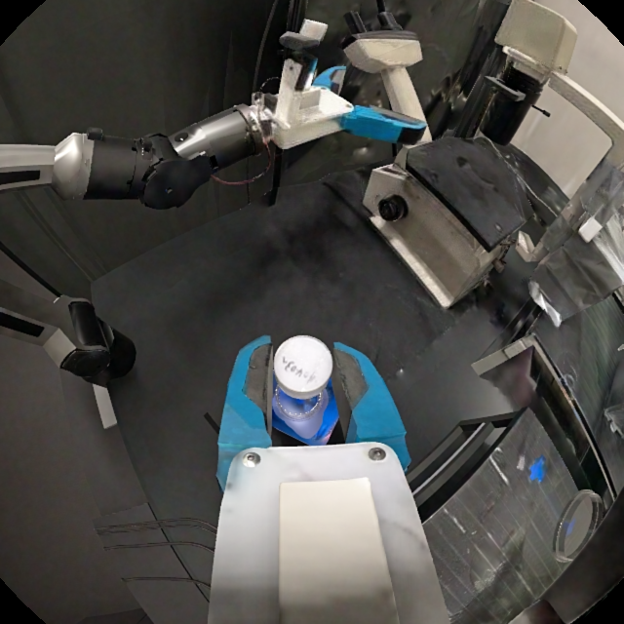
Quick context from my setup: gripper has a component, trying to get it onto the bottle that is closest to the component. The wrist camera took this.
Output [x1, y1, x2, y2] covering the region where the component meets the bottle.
[240, 300, 390, 450]
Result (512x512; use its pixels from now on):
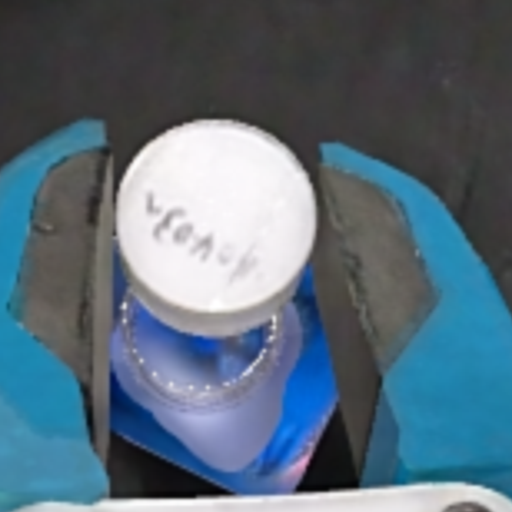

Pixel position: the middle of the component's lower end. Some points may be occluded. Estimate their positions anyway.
(214, 242)

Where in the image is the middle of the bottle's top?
(199, 316)

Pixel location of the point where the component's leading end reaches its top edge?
(215, 151)

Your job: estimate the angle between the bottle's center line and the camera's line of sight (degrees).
7.4

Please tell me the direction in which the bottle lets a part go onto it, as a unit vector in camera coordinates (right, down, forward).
[-0.04, 0.40, 0.91]

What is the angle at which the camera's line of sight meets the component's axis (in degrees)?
13.1

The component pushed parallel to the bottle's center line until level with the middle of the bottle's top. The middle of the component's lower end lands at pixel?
(214, 247)

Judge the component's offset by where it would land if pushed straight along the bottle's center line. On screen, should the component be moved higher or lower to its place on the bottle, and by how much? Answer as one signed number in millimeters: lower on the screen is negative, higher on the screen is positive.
-15.3 mm

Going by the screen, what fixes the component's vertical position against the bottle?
Bring it lower
